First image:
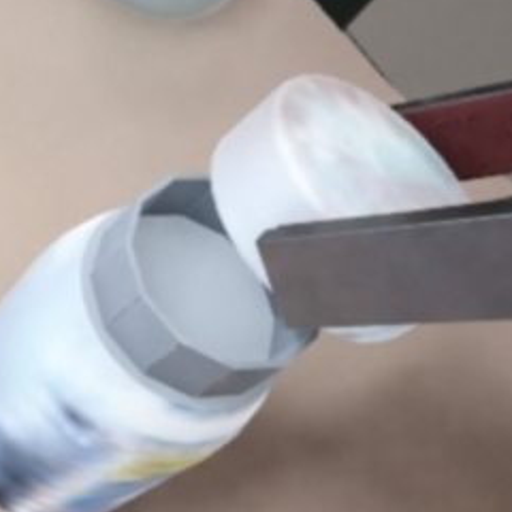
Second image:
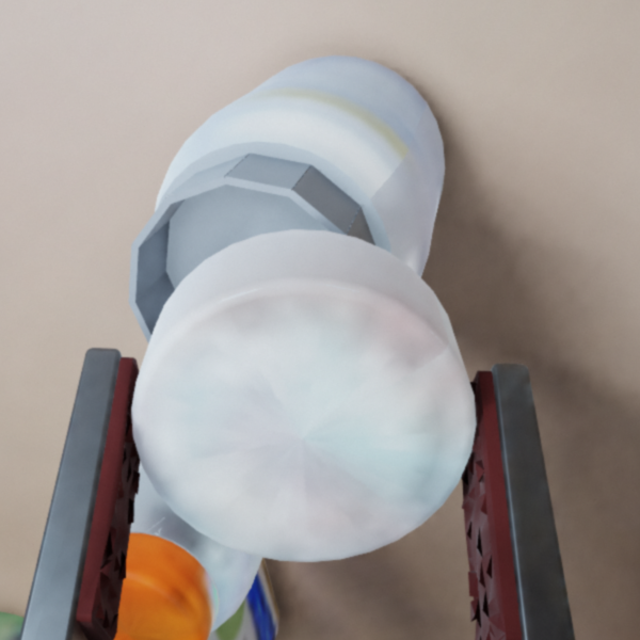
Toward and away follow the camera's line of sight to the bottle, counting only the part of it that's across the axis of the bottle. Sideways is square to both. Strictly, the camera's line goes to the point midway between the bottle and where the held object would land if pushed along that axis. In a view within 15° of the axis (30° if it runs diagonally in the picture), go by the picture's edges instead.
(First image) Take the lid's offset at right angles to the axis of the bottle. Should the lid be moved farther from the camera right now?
No

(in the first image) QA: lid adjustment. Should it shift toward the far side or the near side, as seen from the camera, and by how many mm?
Near side, 14.0 mm

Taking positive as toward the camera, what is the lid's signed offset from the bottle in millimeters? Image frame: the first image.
-14.0 mm

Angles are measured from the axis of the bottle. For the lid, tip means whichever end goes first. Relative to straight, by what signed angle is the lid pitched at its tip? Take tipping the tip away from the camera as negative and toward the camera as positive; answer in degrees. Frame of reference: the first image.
+12°

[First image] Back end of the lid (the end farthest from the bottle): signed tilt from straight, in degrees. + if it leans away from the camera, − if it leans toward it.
12°

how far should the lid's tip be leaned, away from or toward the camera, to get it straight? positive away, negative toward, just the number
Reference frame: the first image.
+12°
